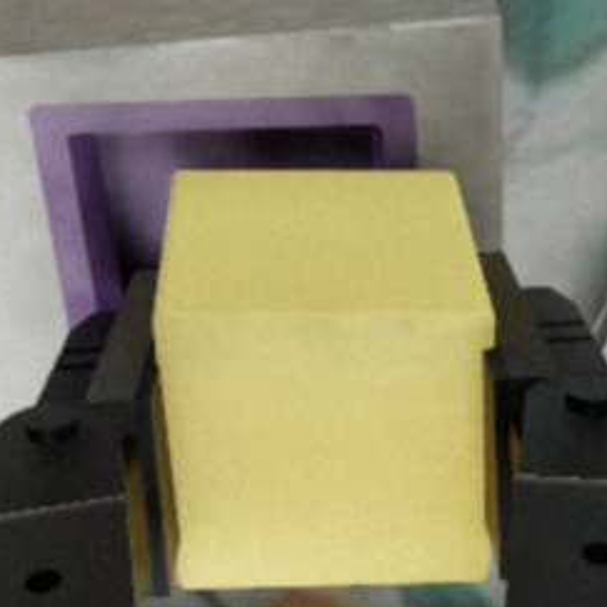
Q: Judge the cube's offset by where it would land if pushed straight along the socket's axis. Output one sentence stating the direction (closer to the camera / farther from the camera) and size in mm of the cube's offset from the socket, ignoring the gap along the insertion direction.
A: The cube is 3.3 mm farther from the camera.
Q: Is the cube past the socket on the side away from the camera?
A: Yes
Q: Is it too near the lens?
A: No
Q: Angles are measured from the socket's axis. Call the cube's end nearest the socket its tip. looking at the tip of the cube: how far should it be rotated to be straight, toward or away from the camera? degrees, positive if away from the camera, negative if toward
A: -4°
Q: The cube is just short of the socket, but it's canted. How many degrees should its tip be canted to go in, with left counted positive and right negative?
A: +2°
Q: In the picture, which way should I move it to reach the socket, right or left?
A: left
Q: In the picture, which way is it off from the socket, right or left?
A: right
